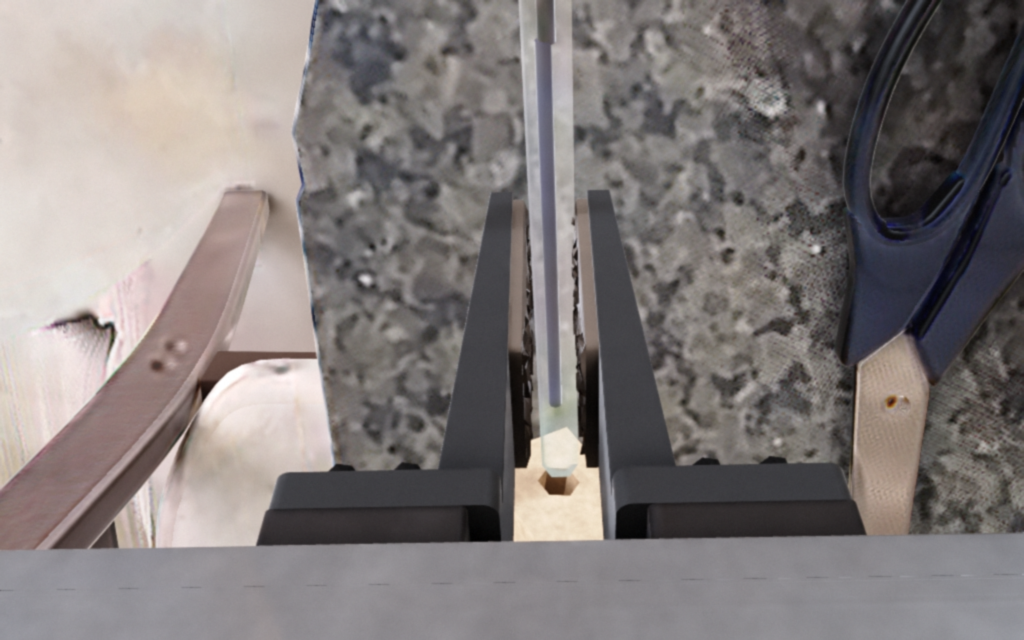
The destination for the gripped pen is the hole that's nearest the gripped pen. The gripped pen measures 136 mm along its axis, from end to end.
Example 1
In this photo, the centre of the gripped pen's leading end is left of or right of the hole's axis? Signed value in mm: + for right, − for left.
0

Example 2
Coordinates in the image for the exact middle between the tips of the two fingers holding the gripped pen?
(551, 254)

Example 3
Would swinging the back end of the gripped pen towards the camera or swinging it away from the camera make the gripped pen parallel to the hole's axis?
away

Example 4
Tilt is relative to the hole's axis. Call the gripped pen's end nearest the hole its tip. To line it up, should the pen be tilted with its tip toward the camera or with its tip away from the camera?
Tilt it 5° with its tip toward the camera.

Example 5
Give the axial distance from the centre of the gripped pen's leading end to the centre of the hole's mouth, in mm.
4 mm

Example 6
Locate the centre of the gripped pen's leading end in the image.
(560, 465)

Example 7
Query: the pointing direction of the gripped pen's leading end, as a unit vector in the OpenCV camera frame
[0.05, 0.74, 0.67]

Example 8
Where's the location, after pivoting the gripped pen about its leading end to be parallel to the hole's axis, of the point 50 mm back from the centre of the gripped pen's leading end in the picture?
(586, 285)

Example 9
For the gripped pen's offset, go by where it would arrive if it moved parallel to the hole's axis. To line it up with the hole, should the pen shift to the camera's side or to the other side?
the camera's side
